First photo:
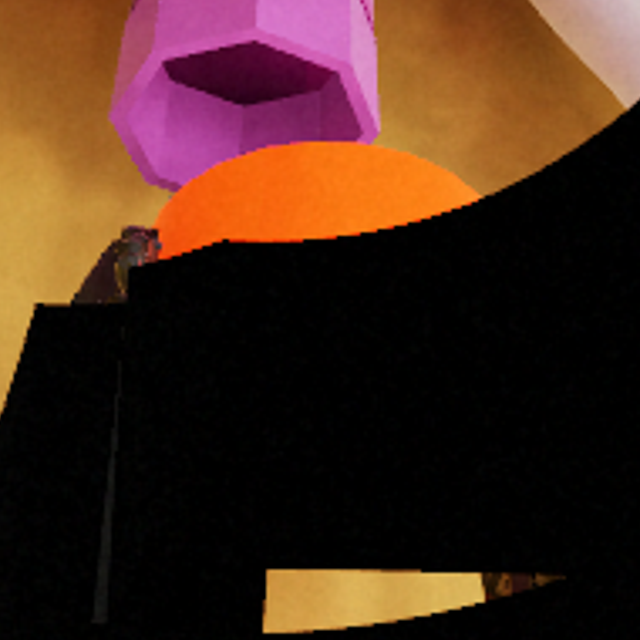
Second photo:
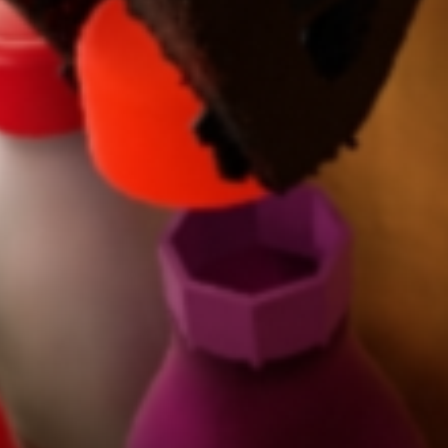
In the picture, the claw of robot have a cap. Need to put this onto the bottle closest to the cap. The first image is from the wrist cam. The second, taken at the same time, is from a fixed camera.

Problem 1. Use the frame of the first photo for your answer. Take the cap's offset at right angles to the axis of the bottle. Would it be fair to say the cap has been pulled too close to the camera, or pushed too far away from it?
pushed
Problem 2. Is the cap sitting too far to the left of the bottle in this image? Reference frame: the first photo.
No
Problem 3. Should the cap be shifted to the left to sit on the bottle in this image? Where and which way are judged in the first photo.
Yes
